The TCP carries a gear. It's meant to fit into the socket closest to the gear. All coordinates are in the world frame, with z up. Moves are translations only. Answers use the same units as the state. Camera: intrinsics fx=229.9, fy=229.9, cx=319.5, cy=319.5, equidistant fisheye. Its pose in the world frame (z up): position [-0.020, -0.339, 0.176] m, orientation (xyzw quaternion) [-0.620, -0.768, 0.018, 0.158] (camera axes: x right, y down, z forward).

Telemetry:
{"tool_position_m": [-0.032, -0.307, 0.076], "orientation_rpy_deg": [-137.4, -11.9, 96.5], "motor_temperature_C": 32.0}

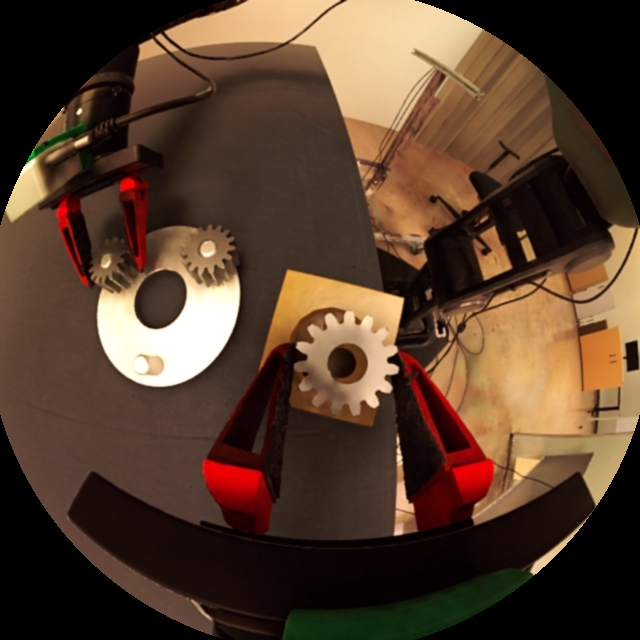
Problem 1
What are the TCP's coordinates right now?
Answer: [-0.032, -0.307, 0.076]
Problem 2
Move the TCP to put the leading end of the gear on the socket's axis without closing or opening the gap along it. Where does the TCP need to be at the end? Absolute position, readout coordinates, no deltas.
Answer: [-0.038, -0.314, 0.075]
